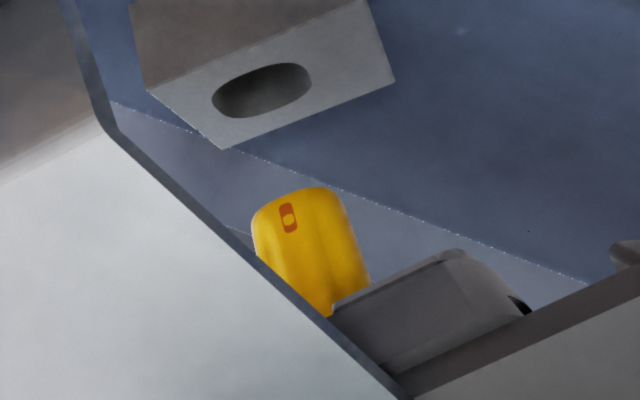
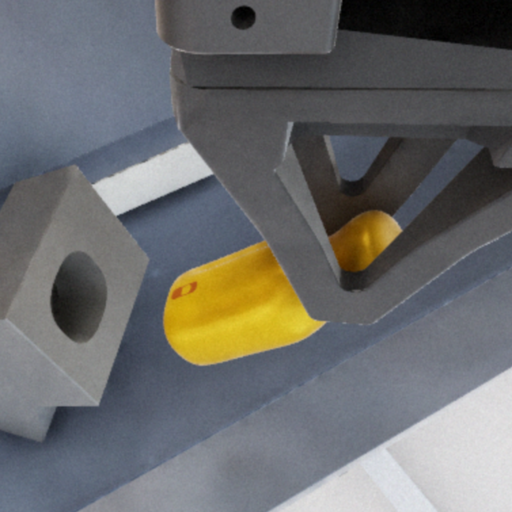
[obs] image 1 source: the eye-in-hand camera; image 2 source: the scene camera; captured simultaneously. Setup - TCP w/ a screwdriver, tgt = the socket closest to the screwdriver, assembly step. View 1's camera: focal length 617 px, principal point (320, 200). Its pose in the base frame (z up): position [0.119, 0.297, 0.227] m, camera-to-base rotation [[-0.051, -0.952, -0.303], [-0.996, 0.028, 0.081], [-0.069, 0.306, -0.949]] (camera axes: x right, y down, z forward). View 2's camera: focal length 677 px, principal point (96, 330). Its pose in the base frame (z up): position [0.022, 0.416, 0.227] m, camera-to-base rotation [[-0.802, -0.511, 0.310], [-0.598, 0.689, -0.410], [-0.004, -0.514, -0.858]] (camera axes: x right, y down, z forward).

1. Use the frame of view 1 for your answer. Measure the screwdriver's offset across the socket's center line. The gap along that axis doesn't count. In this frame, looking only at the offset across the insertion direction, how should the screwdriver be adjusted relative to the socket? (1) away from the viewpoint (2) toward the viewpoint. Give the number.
2

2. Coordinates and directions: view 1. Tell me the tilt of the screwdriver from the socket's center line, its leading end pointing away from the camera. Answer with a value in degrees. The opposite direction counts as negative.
+12.5
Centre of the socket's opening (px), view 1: (262, 92)
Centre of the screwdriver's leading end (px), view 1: (295, 208)
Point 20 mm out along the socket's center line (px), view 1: (280, 154)
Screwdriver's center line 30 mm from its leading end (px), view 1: (322, 301)
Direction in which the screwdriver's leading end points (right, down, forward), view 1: [-0.26, -0.81, 0.52]
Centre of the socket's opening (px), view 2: (80, 296)
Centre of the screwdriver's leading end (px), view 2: (186, 321)
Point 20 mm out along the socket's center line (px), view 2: (133, 289)
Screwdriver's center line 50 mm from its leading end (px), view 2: (346, 269)
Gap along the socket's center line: 31.3 mm
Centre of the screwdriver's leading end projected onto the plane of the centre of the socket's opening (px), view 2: (101, 330)
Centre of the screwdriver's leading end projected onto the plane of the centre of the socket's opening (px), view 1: (269, 114)
